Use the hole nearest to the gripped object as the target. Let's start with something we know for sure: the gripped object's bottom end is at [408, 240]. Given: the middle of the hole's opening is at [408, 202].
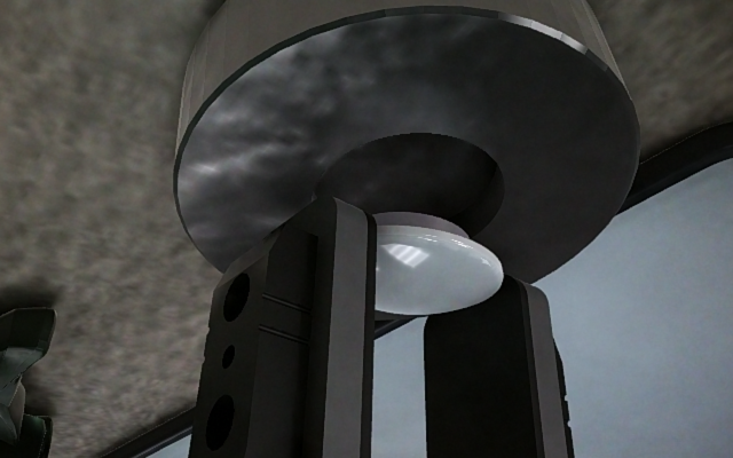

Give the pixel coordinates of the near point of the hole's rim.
[398, 134]

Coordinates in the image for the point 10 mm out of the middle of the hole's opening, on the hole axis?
[415, 253]

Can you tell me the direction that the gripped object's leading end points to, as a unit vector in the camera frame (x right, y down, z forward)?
[0.10, -0.90, 0.43]

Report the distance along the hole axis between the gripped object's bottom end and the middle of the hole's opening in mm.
4.7 mm

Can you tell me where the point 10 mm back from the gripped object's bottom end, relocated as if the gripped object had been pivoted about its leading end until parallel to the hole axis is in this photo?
[415, 293]

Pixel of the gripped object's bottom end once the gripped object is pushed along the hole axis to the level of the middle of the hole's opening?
[404, 216]

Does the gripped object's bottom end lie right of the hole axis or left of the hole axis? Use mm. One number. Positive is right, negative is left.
-0.8

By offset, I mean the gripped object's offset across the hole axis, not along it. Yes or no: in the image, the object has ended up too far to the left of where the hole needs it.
Yes

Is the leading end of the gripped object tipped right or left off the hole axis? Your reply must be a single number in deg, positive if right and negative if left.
11

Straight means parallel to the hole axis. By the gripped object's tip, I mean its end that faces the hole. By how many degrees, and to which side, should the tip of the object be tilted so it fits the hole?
11° to the left

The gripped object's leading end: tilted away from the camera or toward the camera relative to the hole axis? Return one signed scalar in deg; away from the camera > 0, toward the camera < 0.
-11

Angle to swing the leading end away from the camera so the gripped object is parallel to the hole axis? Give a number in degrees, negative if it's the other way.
11

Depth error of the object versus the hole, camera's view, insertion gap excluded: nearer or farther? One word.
farther

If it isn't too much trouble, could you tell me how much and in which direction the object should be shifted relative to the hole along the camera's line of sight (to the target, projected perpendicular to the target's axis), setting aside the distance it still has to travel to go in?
3.5 mm toward the camera
